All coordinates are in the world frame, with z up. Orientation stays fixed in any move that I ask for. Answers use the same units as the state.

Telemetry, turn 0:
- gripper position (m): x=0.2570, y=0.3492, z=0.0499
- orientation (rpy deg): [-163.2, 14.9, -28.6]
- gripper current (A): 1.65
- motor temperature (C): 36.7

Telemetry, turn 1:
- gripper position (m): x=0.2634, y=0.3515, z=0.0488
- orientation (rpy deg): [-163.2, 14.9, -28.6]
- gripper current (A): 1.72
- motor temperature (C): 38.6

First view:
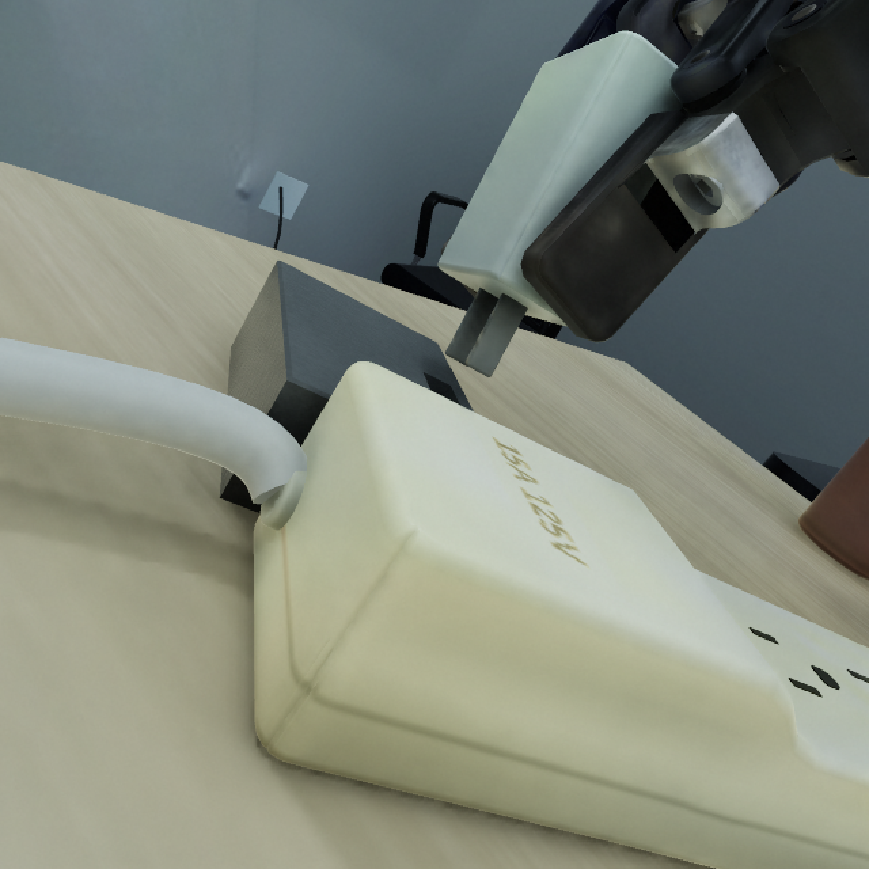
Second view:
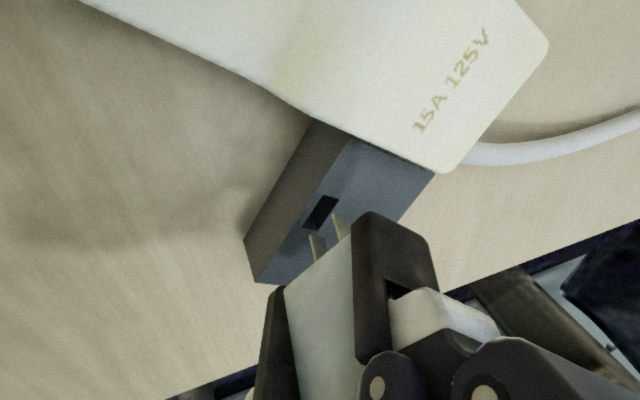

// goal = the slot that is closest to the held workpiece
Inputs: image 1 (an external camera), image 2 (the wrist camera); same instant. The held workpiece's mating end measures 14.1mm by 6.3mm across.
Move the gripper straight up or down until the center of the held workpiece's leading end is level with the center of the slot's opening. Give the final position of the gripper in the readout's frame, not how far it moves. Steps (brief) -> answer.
Now at x=0.2634, y=0.3515, z=0.0488
Move by x=0.0000, y=0.0000, z=-0.0076
x: 0.2634 + 0.0000 = 0.2634
y: 0.3515 + 0.0000 = 0.3515
z: 0.0488 - 0.0076 = 0.0412
Answer: x=0.2634, y=0.3515, z=0.0412

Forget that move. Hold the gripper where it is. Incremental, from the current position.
x=0.0000, y=0.0000, z=0.0000
